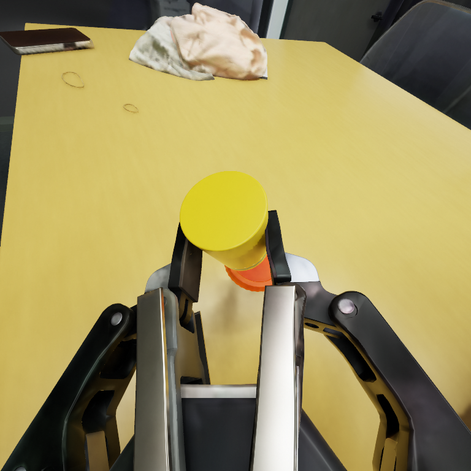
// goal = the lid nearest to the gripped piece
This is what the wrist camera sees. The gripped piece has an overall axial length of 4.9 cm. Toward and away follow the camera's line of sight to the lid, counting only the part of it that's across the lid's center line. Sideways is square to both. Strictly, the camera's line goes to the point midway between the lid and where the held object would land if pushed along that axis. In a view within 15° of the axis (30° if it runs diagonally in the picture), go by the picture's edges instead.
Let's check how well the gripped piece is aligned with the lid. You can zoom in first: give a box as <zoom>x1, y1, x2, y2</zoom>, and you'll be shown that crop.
<zoom>130, 160, 330, 360</zoom>
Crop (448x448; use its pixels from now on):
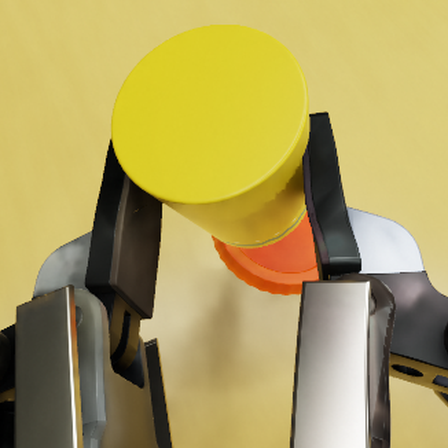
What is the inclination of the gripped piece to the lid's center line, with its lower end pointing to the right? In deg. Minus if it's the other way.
15.9
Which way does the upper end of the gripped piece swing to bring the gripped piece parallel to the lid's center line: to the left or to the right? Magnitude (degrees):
Right, 15.9°
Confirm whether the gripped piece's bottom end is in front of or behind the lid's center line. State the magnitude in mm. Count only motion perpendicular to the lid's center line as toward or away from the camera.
In front, 12.7 mm
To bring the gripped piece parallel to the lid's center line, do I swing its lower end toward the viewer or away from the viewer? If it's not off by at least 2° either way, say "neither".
Toward
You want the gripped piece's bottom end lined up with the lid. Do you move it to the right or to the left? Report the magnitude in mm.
Right, 12.6 mm
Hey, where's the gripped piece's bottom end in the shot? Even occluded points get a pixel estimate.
(252, 190)
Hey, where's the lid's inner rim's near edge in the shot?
(265, 267)
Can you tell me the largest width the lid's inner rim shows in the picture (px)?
112 px
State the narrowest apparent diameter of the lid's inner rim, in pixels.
93 px
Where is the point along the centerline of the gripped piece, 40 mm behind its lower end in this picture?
(216, 126)
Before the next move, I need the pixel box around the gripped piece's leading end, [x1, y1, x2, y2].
[195, 137, 312, 248]
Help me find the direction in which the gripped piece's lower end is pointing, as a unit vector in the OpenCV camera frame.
[0.23, 0.39, 0.89]
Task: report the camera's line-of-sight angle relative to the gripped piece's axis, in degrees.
23.7°
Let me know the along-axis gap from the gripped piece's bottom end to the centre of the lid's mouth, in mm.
28.1 mm
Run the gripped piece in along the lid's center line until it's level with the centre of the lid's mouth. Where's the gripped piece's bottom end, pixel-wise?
(237, 235)
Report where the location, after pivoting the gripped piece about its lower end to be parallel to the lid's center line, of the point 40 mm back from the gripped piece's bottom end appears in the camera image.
(283, 96)
